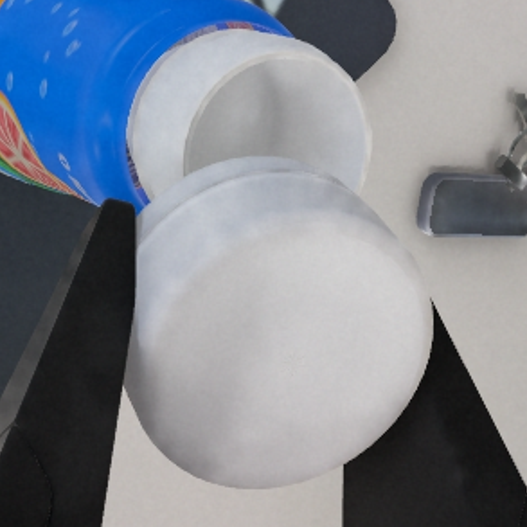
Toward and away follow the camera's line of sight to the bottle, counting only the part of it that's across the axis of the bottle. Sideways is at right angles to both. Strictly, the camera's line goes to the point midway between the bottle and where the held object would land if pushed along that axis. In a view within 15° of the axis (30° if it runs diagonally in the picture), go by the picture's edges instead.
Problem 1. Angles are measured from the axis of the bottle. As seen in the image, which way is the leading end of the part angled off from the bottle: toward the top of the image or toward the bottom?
top

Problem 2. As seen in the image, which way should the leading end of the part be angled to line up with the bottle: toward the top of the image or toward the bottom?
bottom

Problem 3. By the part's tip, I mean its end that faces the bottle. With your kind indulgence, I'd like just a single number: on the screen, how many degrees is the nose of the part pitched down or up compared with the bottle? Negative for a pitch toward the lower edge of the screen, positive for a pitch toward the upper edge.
+10°

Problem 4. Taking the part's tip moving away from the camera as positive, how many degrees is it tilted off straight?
3°

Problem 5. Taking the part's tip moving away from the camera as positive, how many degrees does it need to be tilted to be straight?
-3°

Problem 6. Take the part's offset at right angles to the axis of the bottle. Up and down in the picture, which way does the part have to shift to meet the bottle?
Up
